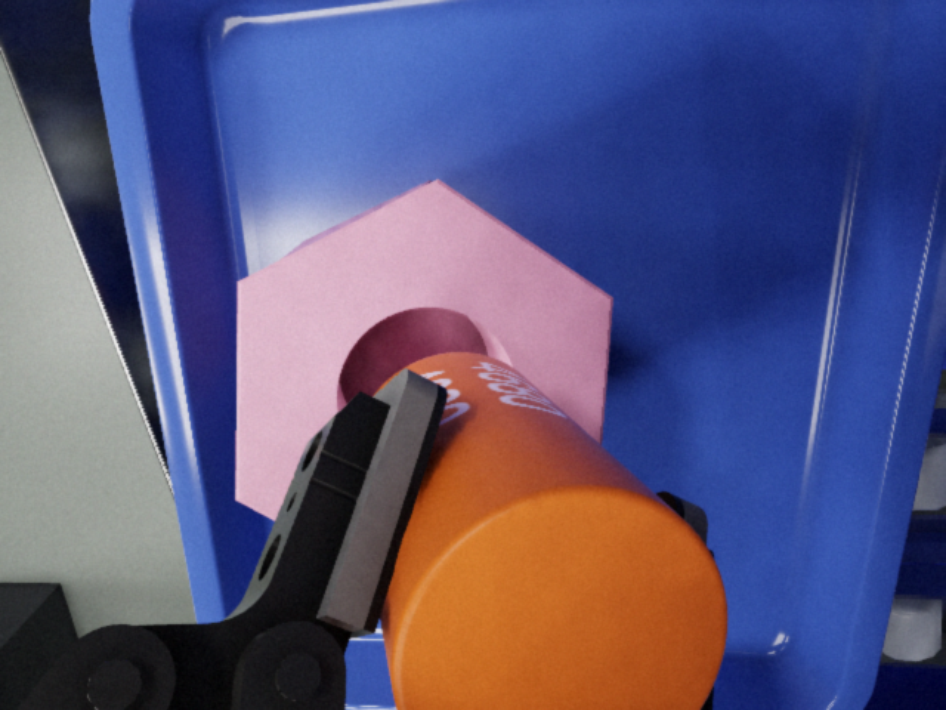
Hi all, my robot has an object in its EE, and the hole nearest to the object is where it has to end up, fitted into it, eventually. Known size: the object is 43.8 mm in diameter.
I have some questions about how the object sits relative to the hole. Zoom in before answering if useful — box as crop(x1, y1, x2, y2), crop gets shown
crop(240, 210, 740, 710)
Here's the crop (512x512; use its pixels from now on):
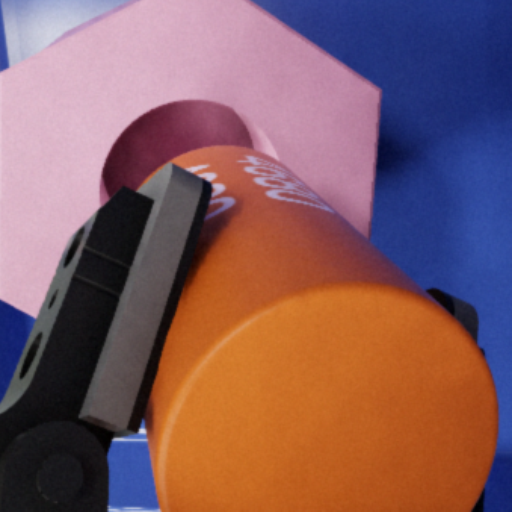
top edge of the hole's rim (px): (192, 99)
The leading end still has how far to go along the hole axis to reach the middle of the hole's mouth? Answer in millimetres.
Can't tell exactly from nearly end-on: probably 11 to 31 mm. A side view would help.
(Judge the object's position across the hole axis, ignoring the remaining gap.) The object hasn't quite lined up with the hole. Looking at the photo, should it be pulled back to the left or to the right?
It should be pulled back to the left.
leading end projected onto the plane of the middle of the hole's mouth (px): (206, 218)
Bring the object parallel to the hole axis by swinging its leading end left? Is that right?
no
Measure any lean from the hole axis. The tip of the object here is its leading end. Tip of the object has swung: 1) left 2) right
1
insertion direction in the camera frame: [-0.16, -0.14, 0.98]
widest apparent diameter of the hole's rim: 185 px
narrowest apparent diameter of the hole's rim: 179 px
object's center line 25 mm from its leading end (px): (245, 292)
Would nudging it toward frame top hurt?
No
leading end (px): (219, 245)
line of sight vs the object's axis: 23°
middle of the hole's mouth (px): (193, 191)
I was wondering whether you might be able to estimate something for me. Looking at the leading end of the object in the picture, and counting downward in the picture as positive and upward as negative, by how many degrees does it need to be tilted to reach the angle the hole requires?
+5°
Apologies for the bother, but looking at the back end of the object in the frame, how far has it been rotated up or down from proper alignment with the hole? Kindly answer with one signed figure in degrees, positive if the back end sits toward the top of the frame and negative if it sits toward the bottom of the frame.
-5°
